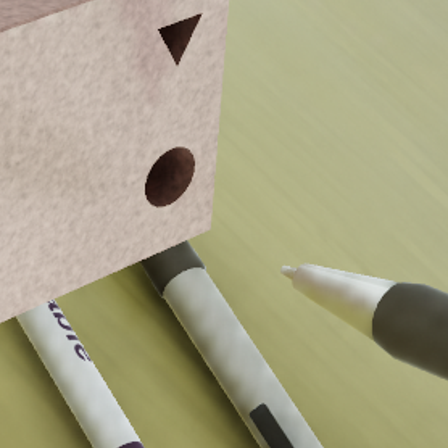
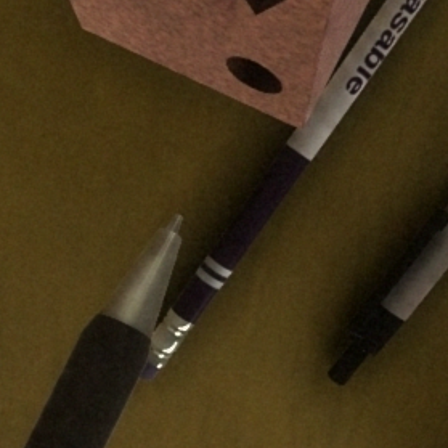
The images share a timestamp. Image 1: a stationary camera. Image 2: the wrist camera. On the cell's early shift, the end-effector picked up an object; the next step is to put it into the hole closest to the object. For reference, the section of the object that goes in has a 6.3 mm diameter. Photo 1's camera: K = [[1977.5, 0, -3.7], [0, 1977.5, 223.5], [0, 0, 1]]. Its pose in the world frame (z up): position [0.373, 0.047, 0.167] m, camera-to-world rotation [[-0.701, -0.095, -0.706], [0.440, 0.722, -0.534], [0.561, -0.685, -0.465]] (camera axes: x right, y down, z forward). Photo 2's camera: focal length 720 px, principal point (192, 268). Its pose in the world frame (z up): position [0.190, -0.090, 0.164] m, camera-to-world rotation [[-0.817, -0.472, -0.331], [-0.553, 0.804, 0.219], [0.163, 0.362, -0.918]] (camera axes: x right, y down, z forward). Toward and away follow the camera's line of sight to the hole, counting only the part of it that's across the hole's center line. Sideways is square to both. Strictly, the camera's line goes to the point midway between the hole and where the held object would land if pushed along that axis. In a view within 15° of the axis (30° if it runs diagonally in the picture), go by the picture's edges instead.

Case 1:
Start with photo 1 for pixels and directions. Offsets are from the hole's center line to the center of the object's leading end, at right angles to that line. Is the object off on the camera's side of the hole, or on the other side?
the other side
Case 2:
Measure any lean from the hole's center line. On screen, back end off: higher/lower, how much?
Higher, 8.7°
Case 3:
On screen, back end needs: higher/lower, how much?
Lower, 8.7°
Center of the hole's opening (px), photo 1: (170, 177)
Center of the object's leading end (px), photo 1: (283, 269)
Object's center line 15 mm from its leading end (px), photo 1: (372, 305)
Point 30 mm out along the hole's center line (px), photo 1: (323, 274)
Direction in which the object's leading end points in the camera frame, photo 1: [-0.65, -0.29, 0.70]
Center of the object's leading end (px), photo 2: (179, 215)
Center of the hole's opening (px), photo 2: (253, 75)
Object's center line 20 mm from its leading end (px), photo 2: (120, 337)
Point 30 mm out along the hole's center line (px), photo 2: (159, 253)
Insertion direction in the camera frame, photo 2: [0.46, -0.88, 0.12]
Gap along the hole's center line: 23.4 mm
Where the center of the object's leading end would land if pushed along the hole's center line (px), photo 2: (250, 81)
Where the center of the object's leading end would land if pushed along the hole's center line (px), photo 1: (166, 194)
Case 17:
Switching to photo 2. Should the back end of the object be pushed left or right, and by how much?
Left, 1.9°
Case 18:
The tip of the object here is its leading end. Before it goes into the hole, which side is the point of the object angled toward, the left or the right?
It's angled toward the left.
